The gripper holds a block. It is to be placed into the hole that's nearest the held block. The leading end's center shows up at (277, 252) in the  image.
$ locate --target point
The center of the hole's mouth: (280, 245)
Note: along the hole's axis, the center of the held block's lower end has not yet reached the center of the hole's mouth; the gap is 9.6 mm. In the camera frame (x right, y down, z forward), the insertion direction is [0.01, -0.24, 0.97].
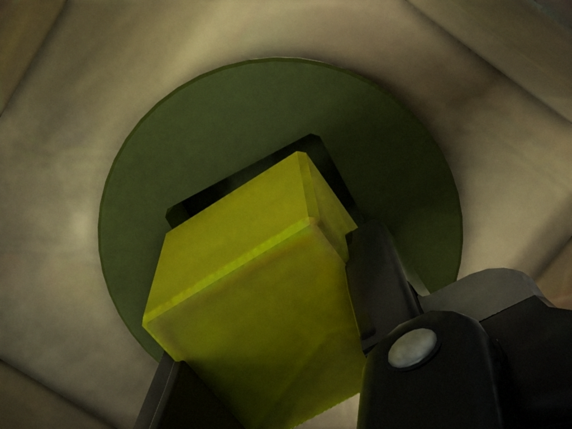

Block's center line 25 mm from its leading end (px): (282, 332)
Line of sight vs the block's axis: 28.6°
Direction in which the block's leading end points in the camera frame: [-0.04, -0.43, 0.90]
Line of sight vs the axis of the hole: 16.9°
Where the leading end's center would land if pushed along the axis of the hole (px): (278, 238)
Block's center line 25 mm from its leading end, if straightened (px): (274, 303)
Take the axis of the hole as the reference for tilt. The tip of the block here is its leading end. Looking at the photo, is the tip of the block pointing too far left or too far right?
It's pointing too far left.
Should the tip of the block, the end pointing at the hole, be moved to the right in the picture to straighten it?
Yes
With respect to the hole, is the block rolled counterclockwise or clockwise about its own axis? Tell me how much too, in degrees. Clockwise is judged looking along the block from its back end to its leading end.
Counterclockwise, 5.4°
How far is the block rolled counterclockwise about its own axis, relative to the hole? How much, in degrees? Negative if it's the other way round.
+5.4
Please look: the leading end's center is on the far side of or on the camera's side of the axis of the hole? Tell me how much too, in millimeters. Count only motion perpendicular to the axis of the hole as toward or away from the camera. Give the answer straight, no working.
Camera's side, 2 mm
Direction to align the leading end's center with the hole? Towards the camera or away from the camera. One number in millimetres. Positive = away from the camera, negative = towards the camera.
+2
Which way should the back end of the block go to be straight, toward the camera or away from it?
Toward the camera, by 10.9°.
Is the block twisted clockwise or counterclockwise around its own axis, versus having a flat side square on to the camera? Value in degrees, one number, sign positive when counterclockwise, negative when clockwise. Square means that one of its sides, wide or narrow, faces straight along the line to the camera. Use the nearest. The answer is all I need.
+30.2
